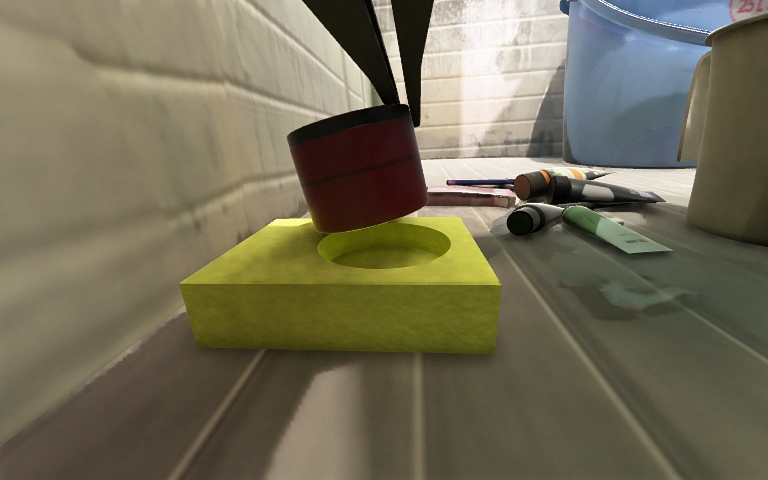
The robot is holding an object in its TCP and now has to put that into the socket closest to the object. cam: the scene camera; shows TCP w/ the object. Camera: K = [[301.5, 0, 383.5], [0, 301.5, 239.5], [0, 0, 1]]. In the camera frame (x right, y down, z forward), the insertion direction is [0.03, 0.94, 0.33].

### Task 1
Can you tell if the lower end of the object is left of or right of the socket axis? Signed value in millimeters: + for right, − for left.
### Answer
-5.7
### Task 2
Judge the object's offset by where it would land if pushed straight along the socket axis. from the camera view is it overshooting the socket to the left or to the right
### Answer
to the left
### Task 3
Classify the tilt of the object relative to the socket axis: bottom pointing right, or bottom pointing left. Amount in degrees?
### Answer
Right, 12 degrees
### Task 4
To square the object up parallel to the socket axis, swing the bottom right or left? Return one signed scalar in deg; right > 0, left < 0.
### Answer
-12
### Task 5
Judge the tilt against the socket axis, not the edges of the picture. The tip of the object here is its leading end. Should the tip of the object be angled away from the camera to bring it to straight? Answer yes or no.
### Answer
yes
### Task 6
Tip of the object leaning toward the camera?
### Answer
Yes
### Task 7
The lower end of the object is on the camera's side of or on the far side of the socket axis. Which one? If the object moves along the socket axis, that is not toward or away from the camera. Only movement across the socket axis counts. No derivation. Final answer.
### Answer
Far side
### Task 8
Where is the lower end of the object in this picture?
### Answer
(372, 214)
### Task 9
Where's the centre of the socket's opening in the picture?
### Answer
(384, 241)
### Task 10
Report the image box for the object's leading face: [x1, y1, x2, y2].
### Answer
[315, 198, 429, 234]
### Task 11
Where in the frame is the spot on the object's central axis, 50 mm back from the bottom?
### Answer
(348, 124)
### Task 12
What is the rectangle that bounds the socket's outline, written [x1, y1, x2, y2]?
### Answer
[317, 223, 450, 269]
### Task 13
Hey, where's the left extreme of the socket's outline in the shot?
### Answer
(318, 244)
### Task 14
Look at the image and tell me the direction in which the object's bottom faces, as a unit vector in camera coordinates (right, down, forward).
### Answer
[0.24, 0.94, 0.26]
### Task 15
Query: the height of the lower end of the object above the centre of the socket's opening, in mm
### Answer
9.4 mm
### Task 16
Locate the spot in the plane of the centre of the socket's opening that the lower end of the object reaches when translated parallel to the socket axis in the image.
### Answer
(373, 230)
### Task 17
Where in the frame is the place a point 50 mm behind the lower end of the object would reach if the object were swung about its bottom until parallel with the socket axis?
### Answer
(367, 120)
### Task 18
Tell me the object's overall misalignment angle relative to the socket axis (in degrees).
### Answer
13 degrees
